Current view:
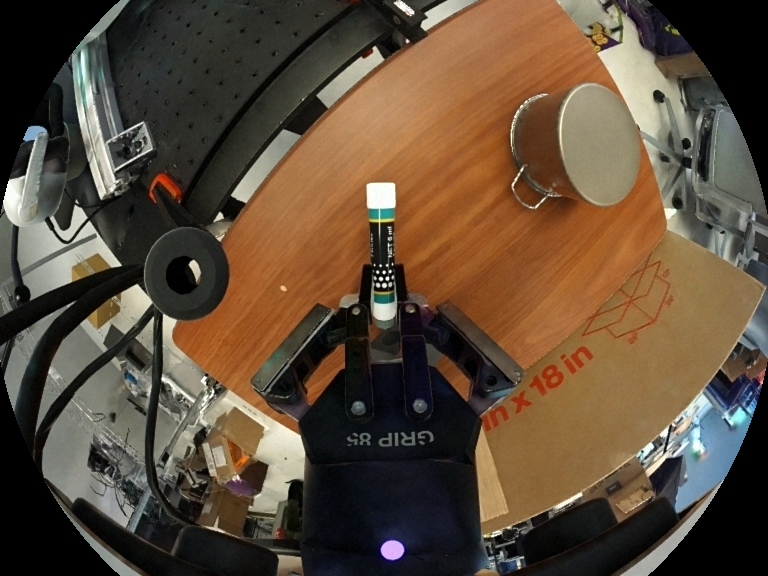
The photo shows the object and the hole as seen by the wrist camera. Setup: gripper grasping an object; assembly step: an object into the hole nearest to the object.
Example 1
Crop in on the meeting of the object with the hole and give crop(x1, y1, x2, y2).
crop(280, 250, 430, 400)
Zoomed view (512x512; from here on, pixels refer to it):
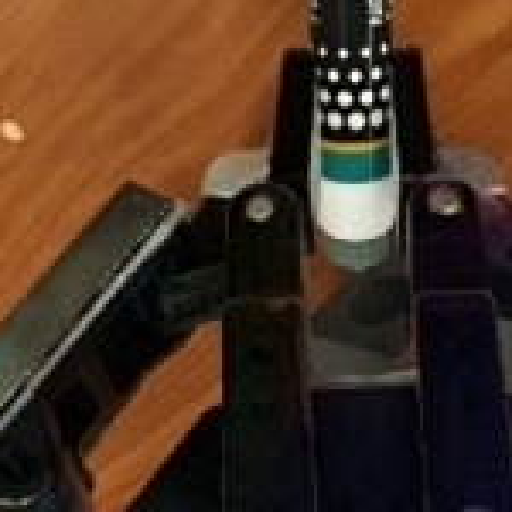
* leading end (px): (357, 270)
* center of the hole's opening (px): (383, 299)
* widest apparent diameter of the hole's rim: 76 px
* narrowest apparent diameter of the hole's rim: 42 px
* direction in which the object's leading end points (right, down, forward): [0.03, 0.94, 0.35]
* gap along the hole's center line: 17.9 mm
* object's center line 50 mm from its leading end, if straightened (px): (264, 71)
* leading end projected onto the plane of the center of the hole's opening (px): (386, 331)
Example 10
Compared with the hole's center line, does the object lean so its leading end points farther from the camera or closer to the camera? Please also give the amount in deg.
closer, 0.6°
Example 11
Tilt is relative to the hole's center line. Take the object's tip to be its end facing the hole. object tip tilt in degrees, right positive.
-20.5
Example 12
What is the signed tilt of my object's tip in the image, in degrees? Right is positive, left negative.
-20.5°
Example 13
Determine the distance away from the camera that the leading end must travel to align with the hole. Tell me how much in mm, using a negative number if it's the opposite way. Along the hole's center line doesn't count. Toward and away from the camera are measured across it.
12.0
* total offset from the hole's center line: 12.2 mm
